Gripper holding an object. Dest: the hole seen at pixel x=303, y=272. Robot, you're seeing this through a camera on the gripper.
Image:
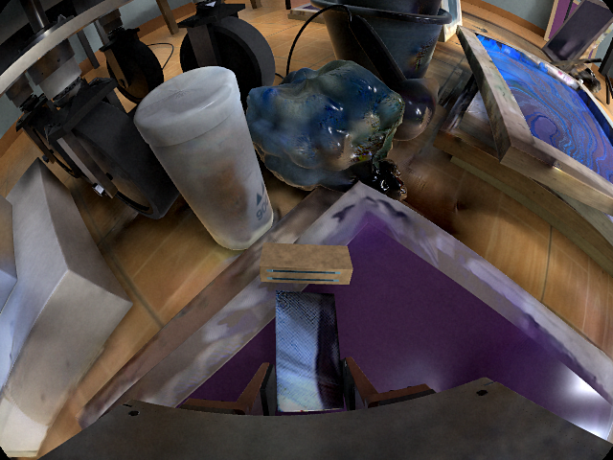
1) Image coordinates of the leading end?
(305, 291)
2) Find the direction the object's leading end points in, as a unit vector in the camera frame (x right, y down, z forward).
[-0.05, -0.71, 0.70]
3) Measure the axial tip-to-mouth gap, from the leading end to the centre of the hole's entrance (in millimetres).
3.3 mm
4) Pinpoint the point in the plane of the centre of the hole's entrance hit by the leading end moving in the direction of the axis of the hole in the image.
(305, 288)
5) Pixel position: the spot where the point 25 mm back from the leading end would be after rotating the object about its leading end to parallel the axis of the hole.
(306, 318)
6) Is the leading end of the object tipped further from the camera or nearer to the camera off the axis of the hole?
nearer
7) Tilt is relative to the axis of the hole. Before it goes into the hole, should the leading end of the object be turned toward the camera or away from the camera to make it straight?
away
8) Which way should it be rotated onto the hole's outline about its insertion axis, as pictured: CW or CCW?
CCW
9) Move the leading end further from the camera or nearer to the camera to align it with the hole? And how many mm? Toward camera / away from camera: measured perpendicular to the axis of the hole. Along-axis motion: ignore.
nearer, 17.0 mm
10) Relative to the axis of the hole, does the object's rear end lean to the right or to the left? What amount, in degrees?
right, 1°
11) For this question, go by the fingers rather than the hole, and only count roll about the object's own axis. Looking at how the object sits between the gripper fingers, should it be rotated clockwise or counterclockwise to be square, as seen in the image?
Counterclockwise
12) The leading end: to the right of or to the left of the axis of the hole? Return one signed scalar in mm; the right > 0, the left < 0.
0.6
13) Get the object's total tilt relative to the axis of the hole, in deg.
12°
